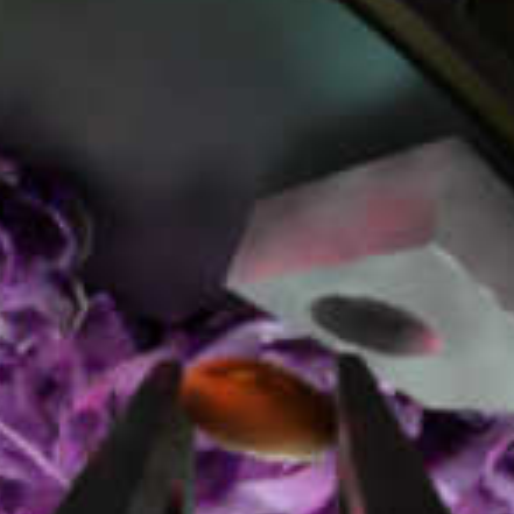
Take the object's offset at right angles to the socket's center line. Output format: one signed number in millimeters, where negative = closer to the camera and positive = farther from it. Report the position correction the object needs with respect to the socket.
22.0
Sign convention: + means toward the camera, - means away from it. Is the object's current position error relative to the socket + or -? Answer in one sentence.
The error is +.
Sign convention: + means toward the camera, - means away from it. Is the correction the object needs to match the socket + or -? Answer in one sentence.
The correction is -.
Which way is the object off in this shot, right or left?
It's off to the left.
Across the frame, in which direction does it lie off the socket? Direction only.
left
